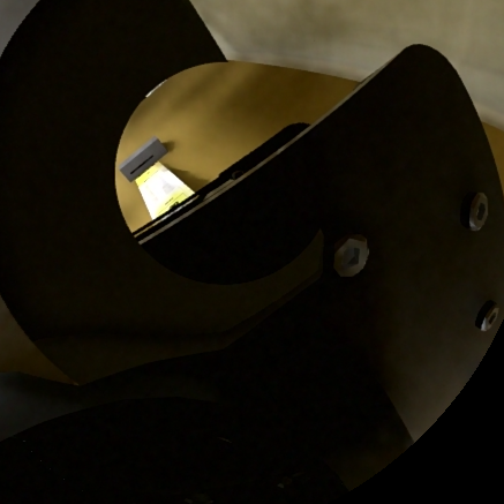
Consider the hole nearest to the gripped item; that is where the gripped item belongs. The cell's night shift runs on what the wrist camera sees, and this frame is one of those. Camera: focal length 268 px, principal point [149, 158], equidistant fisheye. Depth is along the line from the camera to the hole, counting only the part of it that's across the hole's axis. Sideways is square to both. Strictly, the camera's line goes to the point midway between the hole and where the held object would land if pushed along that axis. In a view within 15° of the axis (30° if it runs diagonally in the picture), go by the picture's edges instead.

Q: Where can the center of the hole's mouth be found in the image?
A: [141, 164]
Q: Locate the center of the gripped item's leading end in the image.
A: [147, 171]
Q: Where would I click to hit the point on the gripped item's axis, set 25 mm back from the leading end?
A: [150, 175]
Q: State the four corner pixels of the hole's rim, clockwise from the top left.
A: [129, 173], [152, 154], [154, 156], [131, 174]
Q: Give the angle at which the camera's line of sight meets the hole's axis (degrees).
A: 16
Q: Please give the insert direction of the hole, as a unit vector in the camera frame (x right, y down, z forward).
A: [-0.14, -0.23, 0.96]
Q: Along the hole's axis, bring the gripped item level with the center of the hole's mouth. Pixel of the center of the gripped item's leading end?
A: [145, 168]
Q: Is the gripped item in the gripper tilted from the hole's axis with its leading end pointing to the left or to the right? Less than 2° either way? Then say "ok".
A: Left
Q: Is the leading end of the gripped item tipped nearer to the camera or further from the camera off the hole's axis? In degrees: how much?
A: 5° further
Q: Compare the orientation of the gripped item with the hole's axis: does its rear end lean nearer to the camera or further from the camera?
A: Nearer
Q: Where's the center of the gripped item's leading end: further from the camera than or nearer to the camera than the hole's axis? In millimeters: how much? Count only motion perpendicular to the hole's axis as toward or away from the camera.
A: 6.9 mm further
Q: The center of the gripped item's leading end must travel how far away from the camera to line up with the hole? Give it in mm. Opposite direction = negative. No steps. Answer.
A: -6.9
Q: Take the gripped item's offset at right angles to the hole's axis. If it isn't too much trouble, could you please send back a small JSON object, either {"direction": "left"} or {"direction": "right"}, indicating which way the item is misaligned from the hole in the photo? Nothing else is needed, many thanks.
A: {"direction": "right"}
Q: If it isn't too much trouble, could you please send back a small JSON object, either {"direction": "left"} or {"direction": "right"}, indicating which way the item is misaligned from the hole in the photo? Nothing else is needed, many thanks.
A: {"direction": "right"}
